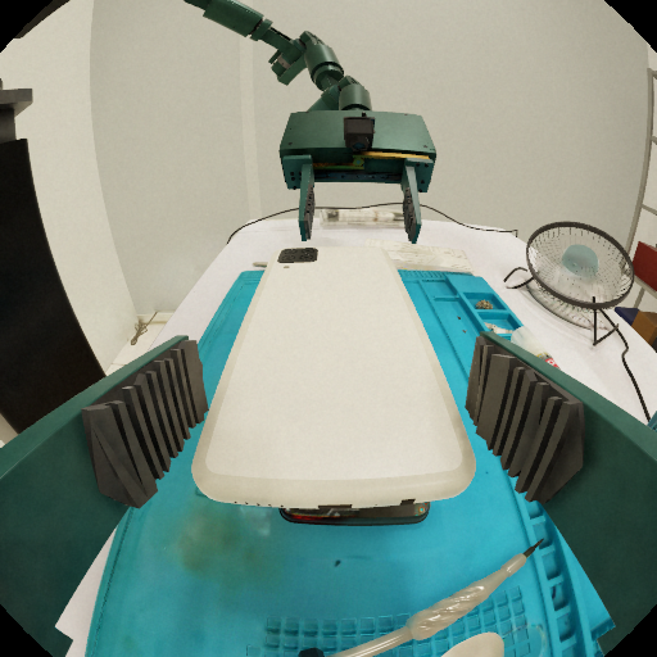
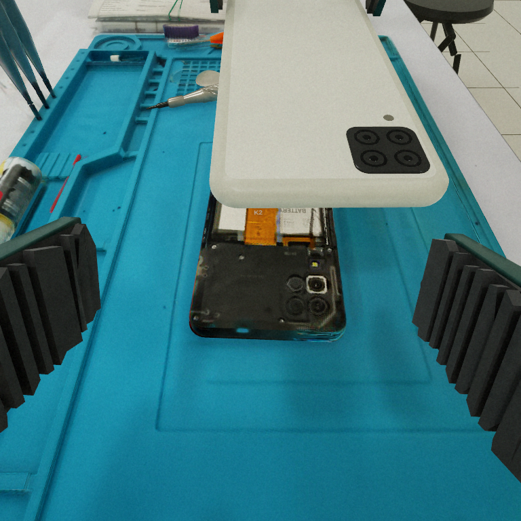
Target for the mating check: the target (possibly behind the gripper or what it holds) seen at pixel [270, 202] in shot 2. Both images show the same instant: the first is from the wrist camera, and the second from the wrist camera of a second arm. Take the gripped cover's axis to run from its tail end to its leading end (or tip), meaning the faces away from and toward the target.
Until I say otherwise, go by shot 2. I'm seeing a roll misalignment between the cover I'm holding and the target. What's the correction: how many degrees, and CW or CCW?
3° CW

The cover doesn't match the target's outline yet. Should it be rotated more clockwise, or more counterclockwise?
It should be rotated more clockwise.

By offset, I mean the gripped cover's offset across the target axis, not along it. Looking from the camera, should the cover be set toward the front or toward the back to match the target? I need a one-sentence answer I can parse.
It should be set toward the front.

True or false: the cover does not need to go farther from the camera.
True

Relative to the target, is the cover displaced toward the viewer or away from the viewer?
Away from the viewer

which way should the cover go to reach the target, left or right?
left
